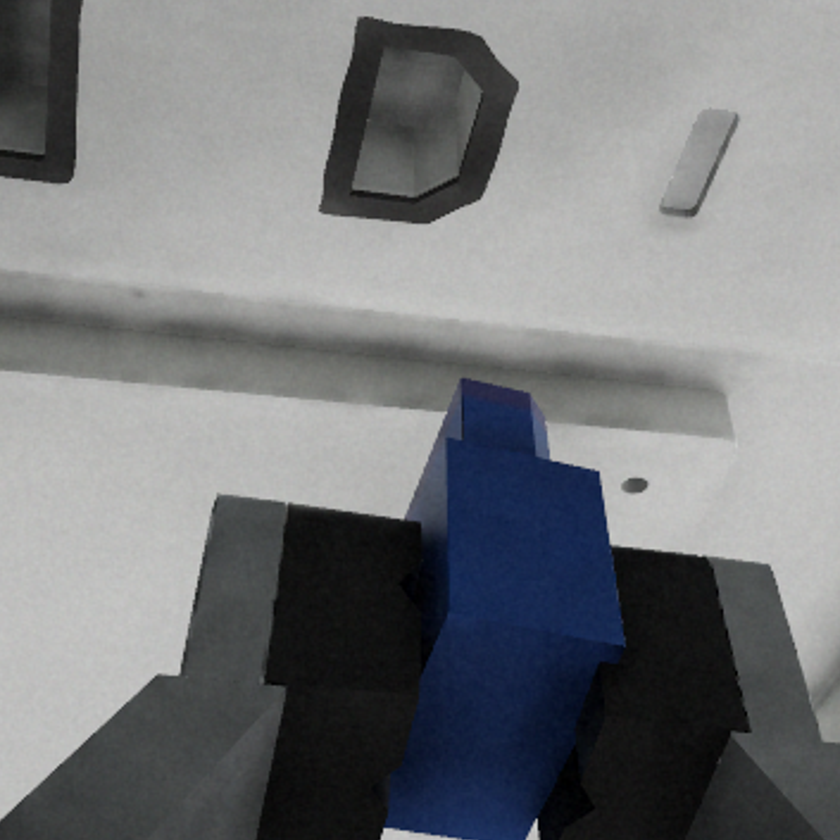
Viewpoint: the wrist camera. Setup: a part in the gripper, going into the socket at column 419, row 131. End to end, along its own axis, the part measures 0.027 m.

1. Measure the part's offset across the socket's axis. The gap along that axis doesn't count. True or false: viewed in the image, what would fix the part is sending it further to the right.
False

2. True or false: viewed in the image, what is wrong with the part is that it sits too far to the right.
True

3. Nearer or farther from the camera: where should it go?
nearer

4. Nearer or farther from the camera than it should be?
farther

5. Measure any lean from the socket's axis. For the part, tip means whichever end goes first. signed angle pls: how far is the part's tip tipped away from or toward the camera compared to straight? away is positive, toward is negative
+12°

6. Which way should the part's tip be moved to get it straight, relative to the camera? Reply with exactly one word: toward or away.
toward

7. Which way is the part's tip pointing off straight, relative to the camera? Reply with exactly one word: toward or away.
away
